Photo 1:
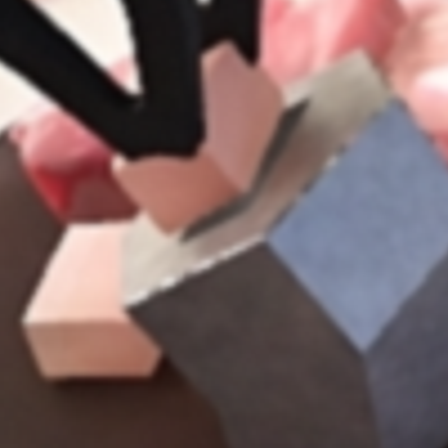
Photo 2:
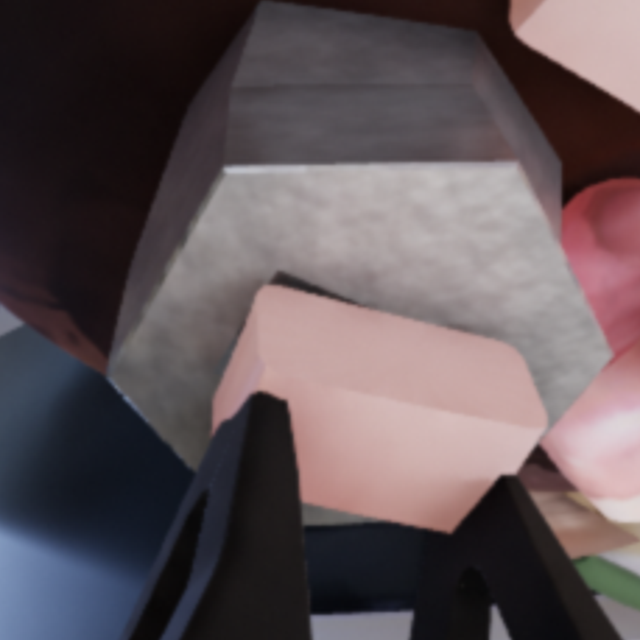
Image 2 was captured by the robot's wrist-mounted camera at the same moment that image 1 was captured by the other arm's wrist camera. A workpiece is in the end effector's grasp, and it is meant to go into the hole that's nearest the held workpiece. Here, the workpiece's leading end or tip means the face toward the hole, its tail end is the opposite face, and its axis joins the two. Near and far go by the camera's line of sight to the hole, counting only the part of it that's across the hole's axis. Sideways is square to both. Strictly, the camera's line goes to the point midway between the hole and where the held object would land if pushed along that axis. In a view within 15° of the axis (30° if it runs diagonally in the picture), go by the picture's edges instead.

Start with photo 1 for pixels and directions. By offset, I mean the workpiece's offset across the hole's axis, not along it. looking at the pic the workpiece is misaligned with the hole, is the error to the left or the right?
to the left
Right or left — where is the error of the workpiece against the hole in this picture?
Left
